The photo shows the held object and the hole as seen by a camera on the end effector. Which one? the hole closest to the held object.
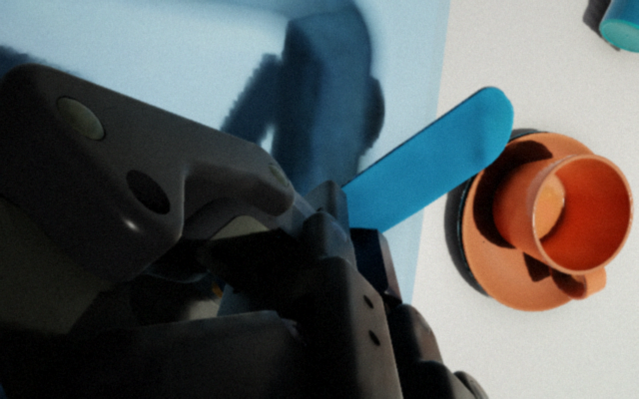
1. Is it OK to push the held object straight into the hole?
Not yet. Tilt the held object's back end 5.4° up in the image and 4.2° away from the camera, pivoting on its leading end. Twist it 9.7° counterclockwise, as seen from its back end. Move the held object 4.0 mm down in the image and 2.3 mm away from the camera. Then slide it straight in.
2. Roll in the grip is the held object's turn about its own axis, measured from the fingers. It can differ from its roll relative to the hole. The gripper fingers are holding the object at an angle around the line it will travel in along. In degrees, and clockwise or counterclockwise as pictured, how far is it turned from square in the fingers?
7.5 degrees, clockwise
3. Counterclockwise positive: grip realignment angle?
+7.5°
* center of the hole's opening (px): (233, 302)
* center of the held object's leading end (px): (225, 293)
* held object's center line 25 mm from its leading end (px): (280, 257)
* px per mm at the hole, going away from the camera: 1.8
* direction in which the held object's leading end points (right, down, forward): [-0.74, 0.51, 0.44]
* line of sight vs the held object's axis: 50.5°
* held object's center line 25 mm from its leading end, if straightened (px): (278, 249)
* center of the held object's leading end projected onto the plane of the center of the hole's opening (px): (222, 295)
